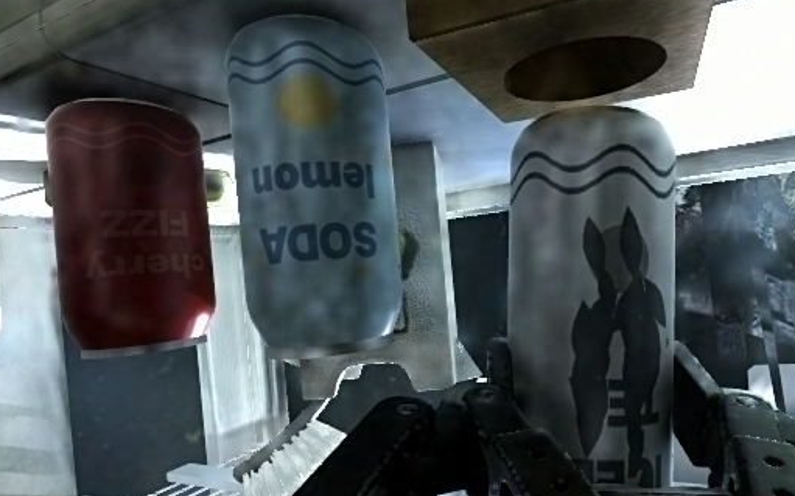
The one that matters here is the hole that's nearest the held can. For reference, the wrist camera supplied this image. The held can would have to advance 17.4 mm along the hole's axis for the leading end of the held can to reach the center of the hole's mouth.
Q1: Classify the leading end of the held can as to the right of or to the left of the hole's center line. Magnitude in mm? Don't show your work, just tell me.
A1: Right, 1.3 mm

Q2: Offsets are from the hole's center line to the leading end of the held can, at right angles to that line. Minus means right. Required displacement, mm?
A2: 1.3 mm

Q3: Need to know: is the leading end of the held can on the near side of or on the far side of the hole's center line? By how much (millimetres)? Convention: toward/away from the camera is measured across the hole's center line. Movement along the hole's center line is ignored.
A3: Near side, 1.2 mm

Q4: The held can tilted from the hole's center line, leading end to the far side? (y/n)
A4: Yes

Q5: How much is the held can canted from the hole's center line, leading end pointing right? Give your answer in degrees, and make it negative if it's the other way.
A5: 6
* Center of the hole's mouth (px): (581, 74)
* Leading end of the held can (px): (590, 126)
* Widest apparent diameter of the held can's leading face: 132 px
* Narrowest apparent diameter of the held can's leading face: 41 px
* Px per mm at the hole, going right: 3.2
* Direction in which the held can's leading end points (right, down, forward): [0.02, -1.00, 0.03]
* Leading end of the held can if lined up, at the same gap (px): (586, 127)
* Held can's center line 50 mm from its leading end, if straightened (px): (604, 281)
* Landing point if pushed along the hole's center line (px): (586, 72)
